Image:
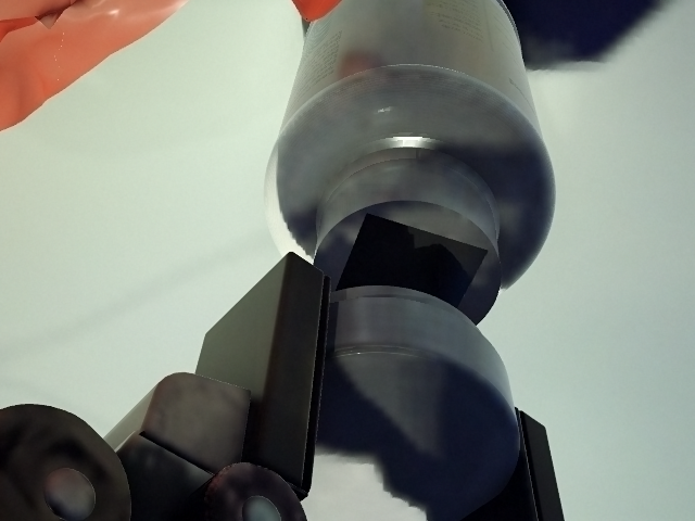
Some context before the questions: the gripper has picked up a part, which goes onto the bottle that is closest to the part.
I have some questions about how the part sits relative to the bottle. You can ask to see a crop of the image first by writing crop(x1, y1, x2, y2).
crop(150, 131, 540, 521)
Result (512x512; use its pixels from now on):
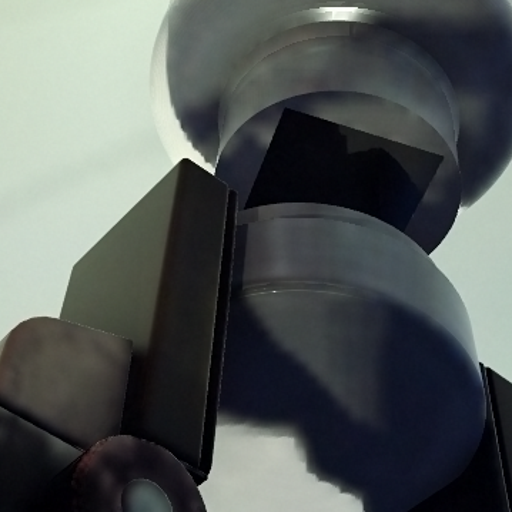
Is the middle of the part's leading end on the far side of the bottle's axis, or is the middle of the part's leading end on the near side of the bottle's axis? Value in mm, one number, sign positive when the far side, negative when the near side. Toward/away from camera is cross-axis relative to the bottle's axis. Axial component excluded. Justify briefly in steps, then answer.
Leading end at (298, 325), bottle at (336, 194)
Gap along the axis ≈ 17.8 mm
Pushed straight on, it lands at (304, 228)
Its miss has a component of 35.1 px to the far side
Scale that way ≈ 5.95 px/mm
Offset = 35.1 / 5.95 = 5.9 mm
So: 5.9
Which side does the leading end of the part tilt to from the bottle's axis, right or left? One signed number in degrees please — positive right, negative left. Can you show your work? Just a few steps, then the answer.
Leading end at (298, 325)
10 mm back along its center line: (298, 387)
If it were straight, that would be at (294, 389)
The difference has a component of 3.9 px right
At about 9.01 px/mm, that's 3.9 / 9.01 = 0.4 mm
Its back end leans asin(0.4 / 10) = 2° that way, so its leading end points left
So: -2
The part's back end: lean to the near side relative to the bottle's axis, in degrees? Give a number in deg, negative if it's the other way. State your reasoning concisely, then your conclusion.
Leading end at (298, 325)
10 mm back along its center line: (298, 387)
If it were straight, that would be at (294, 389)
The difference has a component of 2.4 px to the near side
At about 6.09 px/mm, that's 2.4 / 6.09 = 0.4 mm
Its back end leans asin(0.4 / 10) = 2° that way, so its leading end points to the far side
So: 2
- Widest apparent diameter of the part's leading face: 305 px
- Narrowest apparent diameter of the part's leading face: 225 px
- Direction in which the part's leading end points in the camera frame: [0.03, -0.57, 0.82]
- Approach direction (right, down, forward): [0.07, -0.60, 0.80]
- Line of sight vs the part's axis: 43°
